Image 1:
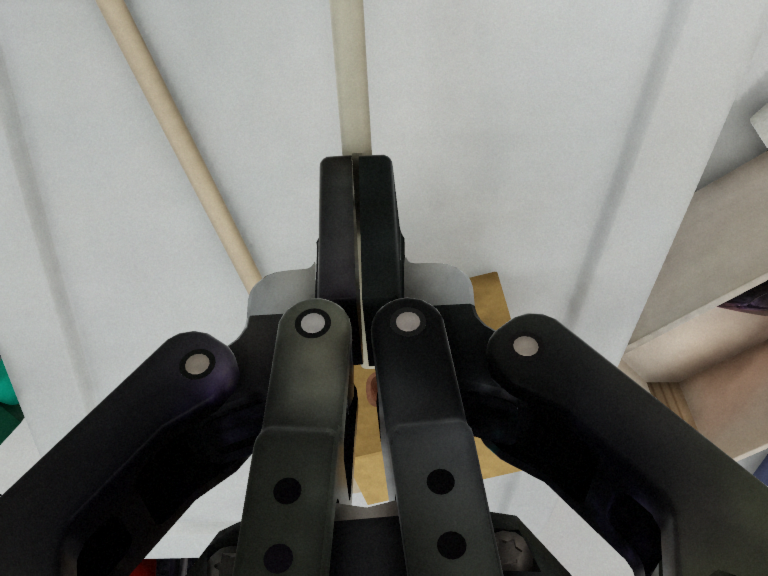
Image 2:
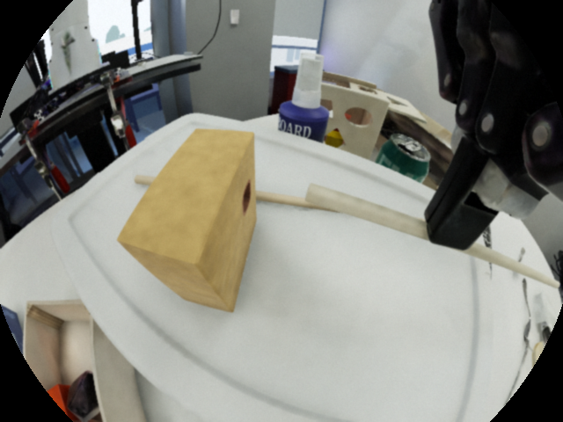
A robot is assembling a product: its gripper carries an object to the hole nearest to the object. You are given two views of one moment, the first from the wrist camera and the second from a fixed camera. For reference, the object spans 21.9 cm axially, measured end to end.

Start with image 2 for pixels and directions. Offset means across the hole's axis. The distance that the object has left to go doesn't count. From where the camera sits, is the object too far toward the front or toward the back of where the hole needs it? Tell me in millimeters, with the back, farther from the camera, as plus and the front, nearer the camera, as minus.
-5.5 mm
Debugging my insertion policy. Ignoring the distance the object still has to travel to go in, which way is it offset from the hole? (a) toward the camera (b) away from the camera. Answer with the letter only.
a
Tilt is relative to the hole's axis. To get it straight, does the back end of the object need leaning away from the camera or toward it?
Away from the camera
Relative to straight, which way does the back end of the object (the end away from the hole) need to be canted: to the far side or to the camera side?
Far side
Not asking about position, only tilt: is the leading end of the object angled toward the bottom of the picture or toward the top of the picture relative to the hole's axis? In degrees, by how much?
up, 8°
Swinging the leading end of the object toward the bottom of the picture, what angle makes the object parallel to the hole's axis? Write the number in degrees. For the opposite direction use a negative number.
8
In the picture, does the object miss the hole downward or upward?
It misses upward in the picture.
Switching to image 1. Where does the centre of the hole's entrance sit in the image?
[388, 386]
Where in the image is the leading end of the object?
[371, 360]
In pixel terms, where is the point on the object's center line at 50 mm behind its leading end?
[361, 211]
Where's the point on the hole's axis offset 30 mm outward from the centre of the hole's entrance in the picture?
[362, 318]
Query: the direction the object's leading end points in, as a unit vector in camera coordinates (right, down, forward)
[0.03, 0.70, 0.72]
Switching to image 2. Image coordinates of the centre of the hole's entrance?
[246, 197]
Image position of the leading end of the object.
[307, 191]
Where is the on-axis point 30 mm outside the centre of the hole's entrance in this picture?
[323, 209]
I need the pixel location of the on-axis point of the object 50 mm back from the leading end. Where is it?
[428, 232]
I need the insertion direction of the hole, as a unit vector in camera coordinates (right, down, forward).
[-0.99, -0.15, 0.03]
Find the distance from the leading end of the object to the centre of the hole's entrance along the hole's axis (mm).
22.3 mm
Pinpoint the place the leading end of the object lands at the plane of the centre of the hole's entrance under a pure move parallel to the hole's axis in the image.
[245, 182]
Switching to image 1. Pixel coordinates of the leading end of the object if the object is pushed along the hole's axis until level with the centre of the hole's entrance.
[391, 409]
